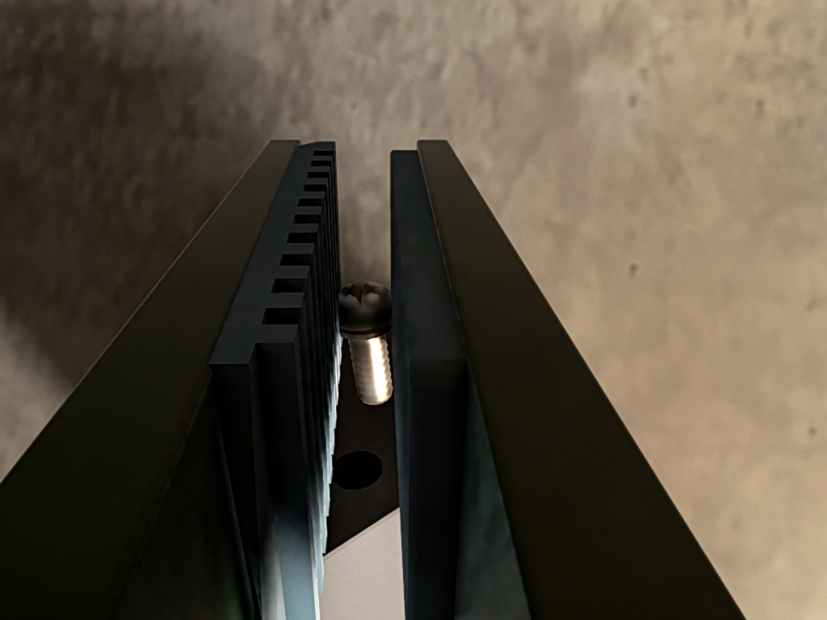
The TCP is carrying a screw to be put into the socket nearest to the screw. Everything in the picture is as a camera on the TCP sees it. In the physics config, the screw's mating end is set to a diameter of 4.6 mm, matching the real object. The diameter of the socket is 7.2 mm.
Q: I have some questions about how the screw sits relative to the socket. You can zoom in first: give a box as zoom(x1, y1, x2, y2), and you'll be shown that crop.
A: zoom(150, 260, 480, 590)
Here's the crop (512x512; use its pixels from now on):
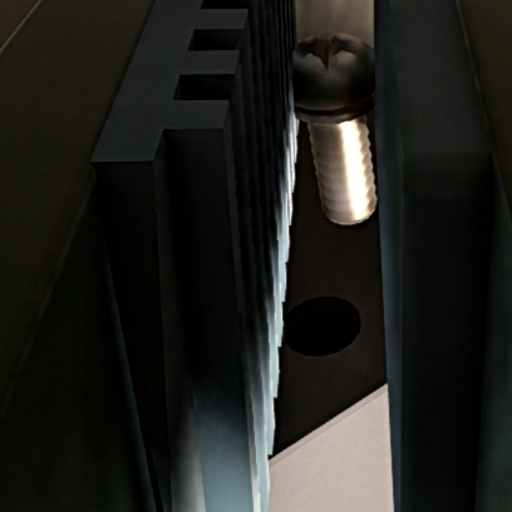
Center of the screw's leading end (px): (349, 206)
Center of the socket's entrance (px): (321, 325)
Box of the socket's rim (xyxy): [281, 296, 362, 356]
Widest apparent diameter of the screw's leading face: 56 px
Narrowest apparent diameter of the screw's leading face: 38 px
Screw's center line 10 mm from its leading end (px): (335, 114)
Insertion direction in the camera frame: [0.07, 0.84, 0.54]
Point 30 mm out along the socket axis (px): (273, 38)
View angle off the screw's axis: 46.6°
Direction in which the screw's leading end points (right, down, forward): [0.08, 0.80, 0.60]
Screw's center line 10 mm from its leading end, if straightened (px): (336, 108)
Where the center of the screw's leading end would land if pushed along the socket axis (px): (364, 315)
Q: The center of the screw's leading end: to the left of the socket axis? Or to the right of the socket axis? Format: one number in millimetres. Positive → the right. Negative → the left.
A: 4.0
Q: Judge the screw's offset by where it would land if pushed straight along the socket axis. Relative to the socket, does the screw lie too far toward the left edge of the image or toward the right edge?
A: It lies too far toward the right edge.
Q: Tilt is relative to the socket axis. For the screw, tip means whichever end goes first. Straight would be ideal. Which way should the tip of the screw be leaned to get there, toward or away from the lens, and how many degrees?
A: Toward the lens, 4.1°
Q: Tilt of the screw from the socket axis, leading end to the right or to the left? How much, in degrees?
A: Right, 0.7°
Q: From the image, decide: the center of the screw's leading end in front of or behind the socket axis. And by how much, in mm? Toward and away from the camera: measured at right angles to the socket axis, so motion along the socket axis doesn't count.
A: Behind, 0.2 mm
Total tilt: 4.1°
